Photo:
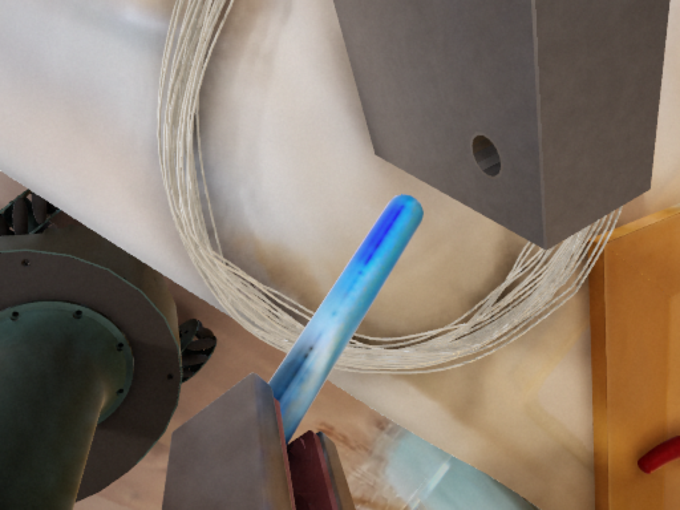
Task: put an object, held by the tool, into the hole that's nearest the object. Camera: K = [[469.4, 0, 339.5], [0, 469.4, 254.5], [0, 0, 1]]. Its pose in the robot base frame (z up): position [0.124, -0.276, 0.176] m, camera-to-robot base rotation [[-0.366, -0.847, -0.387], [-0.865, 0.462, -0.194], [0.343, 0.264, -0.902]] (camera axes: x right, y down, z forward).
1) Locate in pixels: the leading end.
[410, 203]
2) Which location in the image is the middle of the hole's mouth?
[486, 156]
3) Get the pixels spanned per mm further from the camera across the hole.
2.2
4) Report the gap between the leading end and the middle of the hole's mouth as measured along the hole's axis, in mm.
25
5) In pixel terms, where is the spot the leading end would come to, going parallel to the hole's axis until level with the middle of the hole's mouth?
[494, 159]
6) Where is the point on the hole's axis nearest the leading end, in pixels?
[403, 199]
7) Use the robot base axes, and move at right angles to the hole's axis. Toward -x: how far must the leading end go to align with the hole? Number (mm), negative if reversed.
-1
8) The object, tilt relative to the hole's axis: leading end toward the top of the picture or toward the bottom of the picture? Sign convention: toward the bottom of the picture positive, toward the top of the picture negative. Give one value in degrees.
-23.1
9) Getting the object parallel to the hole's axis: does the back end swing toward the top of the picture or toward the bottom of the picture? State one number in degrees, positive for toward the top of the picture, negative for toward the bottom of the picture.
23.1
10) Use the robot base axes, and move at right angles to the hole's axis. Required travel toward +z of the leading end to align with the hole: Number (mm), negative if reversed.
-3
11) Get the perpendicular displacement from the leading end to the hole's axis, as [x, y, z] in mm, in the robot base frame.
[0.7, 0.0, -3.0]
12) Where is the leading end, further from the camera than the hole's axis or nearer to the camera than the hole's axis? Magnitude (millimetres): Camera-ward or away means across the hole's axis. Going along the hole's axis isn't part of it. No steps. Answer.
3 mm nearer
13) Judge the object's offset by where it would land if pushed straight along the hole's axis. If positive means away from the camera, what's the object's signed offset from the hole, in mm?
-3 mm
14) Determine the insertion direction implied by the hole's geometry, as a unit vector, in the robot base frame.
[0.00, -1.00, 0.00]
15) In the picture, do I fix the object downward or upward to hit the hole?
Fix it upward in the picture.
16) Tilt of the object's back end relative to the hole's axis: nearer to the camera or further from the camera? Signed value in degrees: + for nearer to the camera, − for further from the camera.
20.4
